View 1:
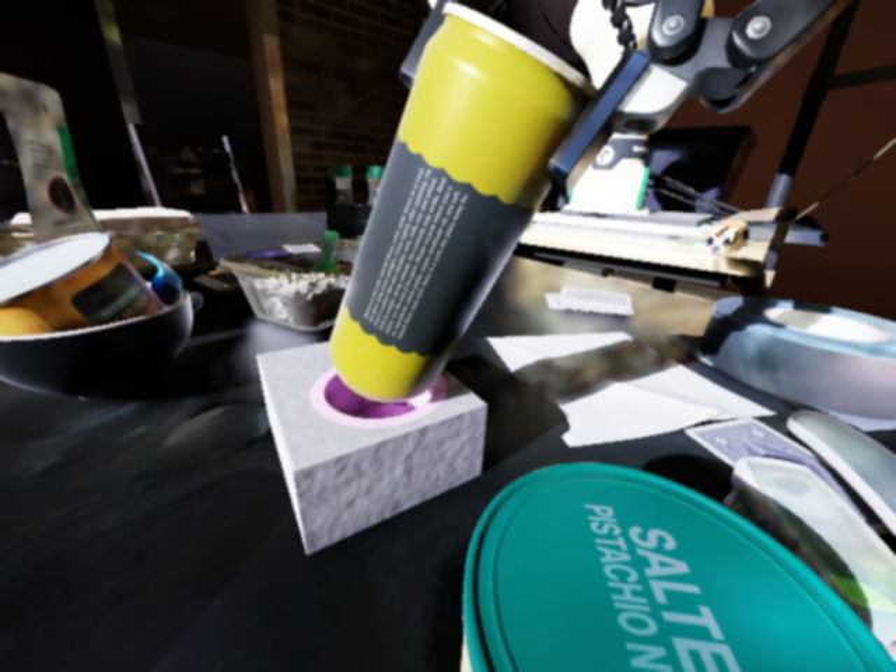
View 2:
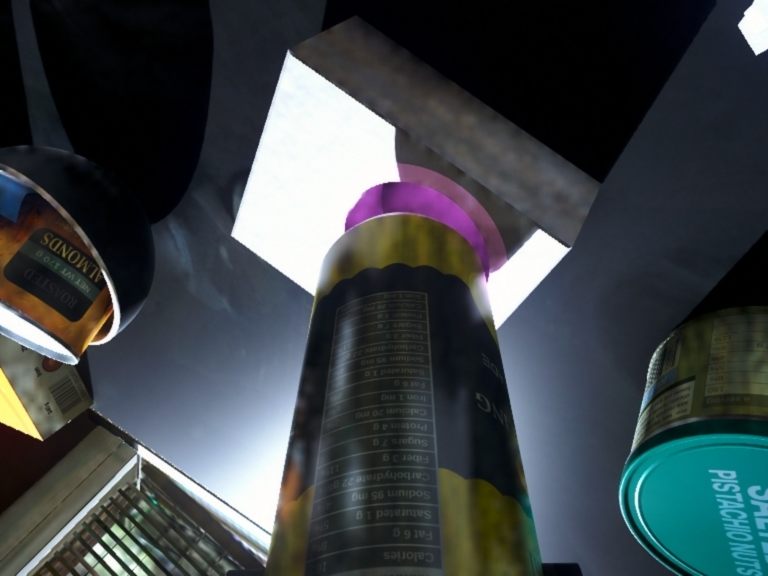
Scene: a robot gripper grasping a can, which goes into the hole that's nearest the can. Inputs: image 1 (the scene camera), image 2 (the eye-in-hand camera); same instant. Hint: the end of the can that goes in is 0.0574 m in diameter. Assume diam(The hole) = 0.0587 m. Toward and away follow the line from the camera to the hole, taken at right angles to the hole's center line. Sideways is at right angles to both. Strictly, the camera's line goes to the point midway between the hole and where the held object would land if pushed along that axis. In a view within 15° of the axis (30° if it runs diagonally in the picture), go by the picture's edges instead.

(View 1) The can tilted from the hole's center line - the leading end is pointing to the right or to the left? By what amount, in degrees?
left, 20 deg
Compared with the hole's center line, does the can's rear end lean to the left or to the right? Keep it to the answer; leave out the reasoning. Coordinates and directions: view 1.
right
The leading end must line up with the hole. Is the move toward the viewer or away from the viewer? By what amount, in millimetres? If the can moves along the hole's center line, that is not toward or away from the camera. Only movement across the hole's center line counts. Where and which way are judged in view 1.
away, 0.6 mm
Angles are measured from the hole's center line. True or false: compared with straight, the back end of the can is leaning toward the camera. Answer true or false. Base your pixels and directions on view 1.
true
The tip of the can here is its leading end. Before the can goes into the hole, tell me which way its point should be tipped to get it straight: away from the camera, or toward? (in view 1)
Toward
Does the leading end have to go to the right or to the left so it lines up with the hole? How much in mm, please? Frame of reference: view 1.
left, 0.4 mm
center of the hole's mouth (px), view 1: [380, 386]
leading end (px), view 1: [380, 366]
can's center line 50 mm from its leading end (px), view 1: [415, 291]
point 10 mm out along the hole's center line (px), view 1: [380, 369]
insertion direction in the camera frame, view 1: [-0.04, 0.92, 0.40]
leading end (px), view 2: [401, 272]
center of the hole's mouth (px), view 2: [413, 254]
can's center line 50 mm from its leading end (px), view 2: [402, 369]
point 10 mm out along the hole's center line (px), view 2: [401, 268]
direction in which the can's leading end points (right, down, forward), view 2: [0.02, -0.59, 0.81]
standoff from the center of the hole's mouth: 12.1 mm
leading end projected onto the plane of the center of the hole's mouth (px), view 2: [415, 255]
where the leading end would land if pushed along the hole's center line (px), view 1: [381, 386]
